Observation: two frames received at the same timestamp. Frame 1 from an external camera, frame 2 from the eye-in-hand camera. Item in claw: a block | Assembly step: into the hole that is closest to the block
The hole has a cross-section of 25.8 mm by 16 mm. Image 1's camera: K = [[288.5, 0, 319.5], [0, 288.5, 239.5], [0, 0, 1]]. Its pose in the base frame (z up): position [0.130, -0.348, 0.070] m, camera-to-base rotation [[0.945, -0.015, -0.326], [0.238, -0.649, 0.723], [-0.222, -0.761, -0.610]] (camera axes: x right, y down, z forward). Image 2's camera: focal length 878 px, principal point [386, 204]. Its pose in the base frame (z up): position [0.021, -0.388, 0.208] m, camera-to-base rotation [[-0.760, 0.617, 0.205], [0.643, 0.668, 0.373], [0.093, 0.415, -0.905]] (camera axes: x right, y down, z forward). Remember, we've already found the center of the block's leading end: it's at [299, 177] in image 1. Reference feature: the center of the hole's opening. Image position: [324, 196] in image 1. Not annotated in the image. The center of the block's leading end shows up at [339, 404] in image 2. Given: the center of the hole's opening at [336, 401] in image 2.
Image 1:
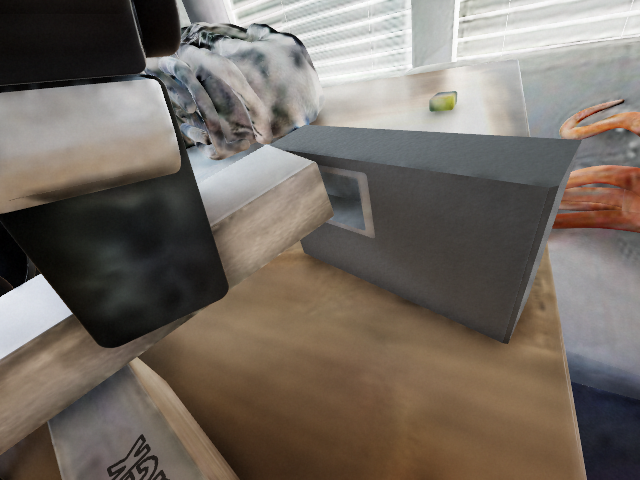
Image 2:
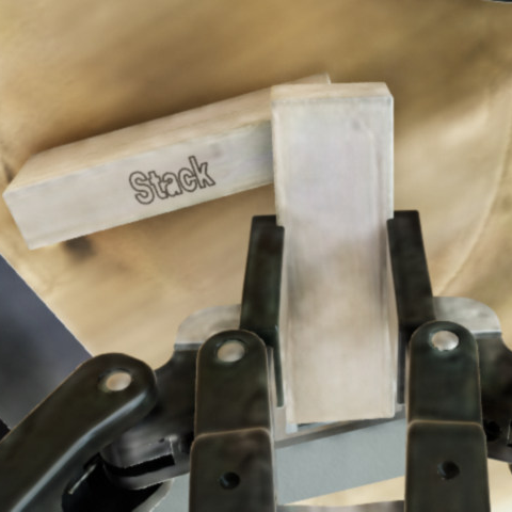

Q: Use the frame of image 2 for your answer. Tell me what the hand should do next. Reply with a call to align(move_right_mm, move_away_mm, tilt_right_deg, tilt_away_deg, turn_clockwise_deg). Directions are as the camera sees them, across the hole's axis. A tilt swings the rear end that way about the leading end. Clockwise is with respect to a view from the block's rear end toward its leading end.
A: align(-0.4, 8.6, -13, -3, 2)

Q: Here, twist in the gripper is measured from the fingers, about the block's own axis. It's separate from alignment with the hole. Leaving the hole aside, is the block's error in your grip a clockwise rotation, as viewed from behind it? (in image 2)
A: No
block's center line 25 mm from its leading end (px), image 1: [213, 232]
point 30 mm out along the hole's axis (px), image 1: [239, 263]
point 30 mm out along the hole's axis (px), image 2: [305, 300]
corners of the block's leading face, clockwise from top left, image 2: [286, 390], [387, 384], [394, 418], [287, 425]
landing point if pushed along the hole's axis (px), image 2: [344, 421]
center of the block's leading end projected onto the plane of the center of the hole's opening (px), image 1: [313, 168]
